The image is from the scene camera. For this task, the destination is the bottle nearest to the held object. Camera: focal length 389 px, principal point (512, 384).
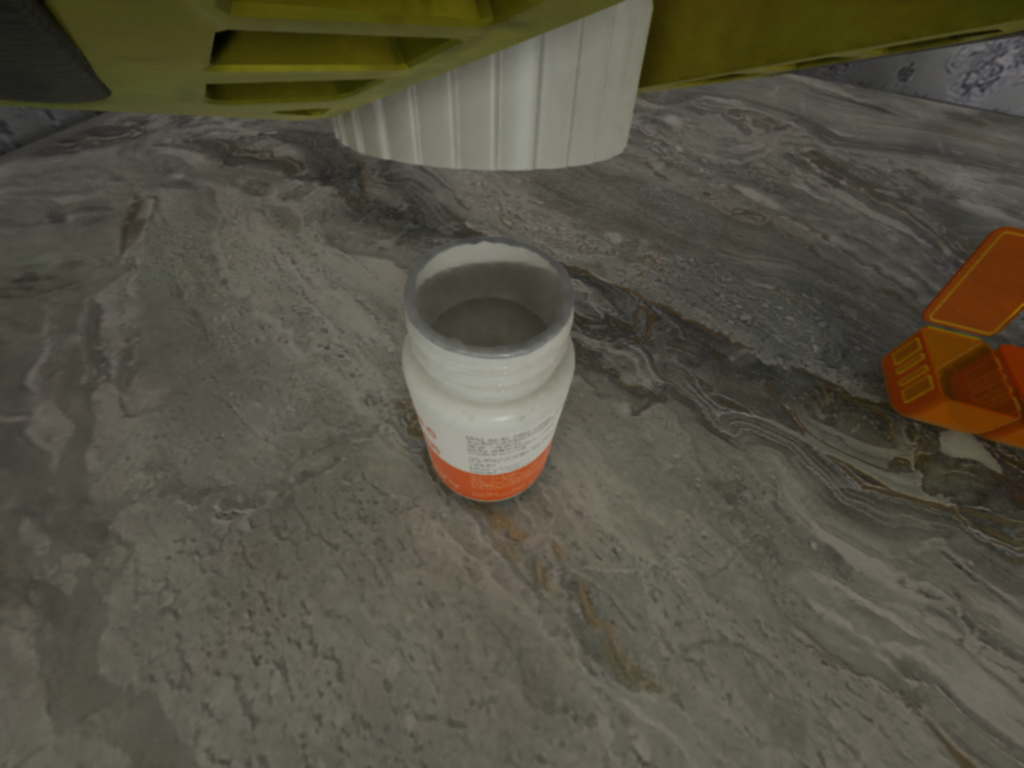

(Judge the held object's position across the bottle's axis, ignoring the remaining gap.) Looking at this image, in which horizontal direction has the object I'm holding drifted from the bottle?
To the left.

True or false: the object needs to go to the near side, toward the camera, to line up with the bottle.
True

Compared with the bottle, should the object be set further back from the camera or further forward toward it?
Further forward

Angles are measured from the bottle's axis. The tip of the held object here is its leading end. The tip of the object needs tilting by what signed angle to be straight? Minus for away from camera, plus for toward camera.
-14.0°

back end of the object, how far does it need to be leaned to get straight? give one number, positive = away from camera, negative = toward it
-14.0°
